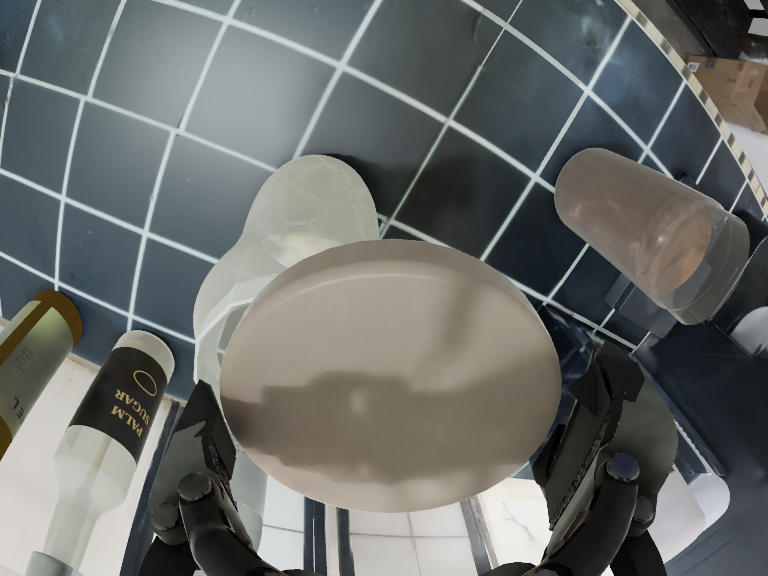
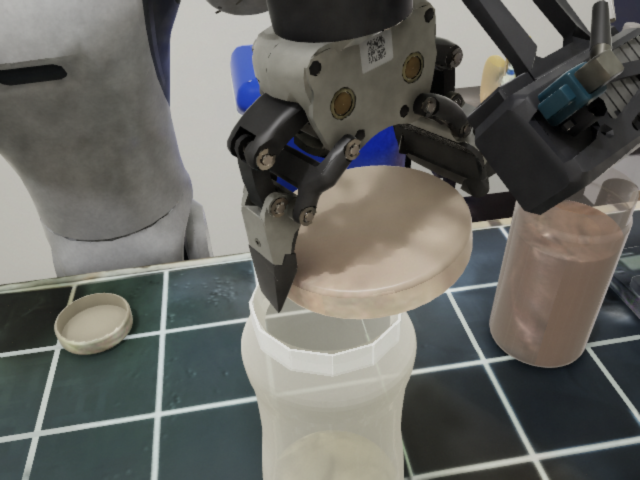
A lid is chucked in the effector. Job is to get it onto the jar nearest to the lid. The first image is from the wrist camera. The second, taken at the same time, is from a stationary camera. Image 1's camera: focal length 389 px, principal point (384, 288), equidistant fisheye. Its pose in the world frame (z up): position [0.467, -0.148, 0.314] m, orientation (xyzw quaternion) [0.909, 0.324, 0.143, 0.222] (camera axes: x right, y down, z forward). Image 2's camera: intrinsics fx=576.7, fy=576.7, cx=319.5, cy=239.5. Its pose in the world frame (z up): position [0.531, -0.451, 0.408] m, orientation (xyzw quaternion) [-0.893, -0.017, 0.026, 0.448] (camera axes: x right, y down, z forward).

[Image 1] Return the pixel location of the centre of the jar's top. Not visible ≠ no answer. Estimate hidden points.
(295, 383)

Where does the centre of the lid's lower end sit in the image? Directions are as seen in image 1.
(390, 389)

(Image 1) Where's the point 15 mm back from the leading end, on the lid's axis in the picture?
(390, 422)

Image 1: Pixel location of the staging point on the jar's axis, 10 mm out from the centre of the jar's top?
(293, 403)

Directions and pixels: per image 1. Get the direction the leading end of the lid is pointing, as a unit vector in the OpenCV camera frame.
[0.01, -0.45, 0.89]

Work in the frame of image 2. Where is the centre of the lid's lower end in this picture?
(368, 246)

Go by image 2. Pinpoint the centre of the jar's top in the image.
(326, 297)

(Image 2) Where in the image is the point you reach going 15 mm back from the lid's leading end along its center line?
(365, 224)

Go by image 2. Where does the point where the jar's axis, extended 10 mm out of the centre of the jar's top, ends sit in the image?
(326, 282)

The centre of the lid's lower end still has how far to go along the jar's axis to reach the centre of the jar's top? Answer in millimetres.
12.3 mm

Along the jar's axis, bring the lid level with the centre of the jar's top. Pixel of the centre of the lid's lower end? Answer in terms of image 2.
(367, 264)

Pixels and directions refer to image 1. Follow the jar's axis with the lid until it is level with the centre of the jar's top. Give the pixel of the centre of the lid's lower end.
(386, 365)

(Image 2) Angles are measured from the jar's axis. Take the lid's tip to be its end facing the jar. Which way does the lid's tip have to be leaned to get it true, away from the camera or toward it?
Toward

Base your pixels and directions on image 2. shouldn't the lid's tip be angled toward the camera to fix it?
yes

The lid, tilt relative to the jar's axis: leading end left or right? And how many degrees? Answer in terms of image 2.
Right, 7°

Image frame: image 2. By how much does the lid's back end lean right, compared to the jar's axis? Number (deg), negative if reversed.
-7

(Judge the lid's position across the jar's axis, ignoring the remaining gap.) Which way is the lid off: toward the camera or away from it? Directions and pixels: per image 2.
Away from the camera, 26.1 mm.

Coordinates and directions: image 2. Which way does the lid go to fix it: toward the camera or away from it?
Toward the camera, 26.1 mm.

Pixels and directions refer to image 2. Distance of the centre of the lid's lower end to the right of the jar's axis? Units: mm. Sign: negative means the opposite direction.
+21.5

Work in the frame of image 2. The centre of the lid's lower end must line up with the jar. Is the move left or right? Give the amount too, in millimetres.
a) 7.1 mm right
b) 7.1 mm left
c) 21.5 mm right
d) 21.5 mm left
d
